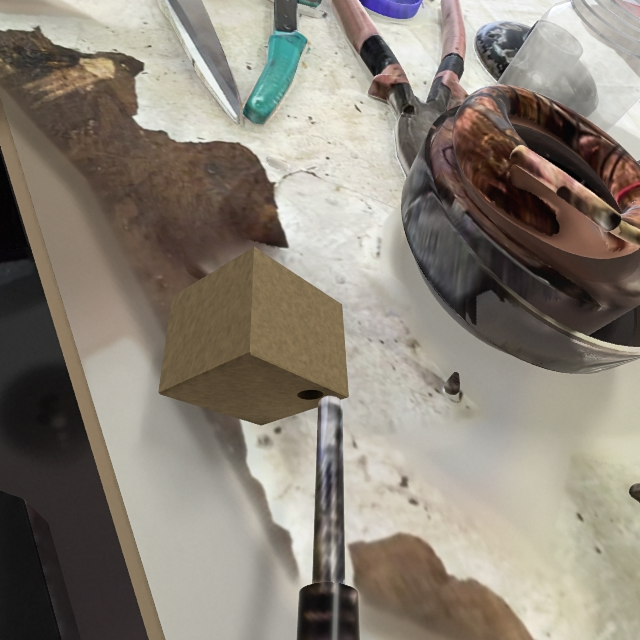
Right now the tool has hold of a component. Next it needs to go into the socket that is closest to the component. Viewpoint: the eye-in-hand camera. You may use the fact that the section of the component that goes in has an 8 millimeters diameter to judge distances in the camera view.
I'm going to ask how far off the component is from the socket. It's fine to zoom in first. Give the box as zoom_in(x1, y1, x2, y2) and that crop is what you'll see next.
zoom_in(260, 380, 400, 520)
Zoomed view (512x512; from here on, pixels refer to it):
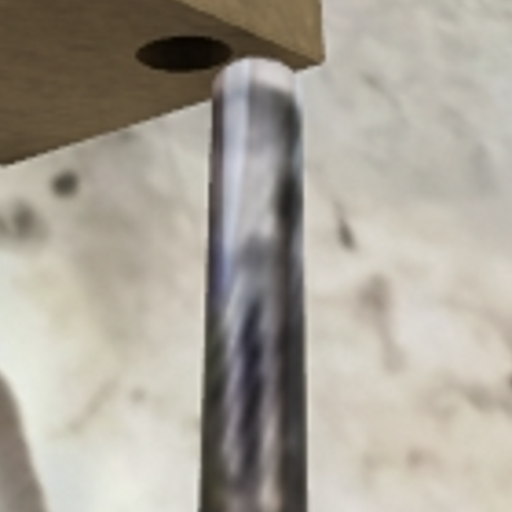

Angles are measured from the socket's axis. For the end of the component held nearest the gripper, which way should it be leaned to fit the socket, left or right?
right

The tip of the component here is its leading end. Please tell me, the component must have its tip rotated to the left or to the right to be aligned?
To the left.

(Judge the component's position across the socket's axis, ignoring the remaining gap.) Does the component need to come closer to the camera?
No.

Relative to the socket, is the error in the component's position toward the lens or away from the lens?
Toward the lens

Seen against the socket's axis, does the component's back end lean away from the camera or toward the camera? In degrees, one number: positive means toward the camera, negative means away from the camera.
18.4
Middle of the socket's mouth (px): (184, 54)
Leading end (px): (257, 79)
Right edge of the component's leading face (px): (302, 79)
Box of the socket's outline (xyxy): [136, 35, 232, 72]
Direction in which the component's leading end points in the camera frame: [0.02, -0.66, 0.75]
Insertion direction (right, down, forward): [-0.04, -0.86, 0.51]
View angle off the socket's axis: 68.4°
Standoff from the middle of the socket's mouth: 3 mm
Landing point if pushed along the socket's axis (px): (255, 45)
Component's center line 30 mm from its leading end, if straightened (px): (275, 434)
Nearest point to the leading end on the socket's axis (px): (185, 88)
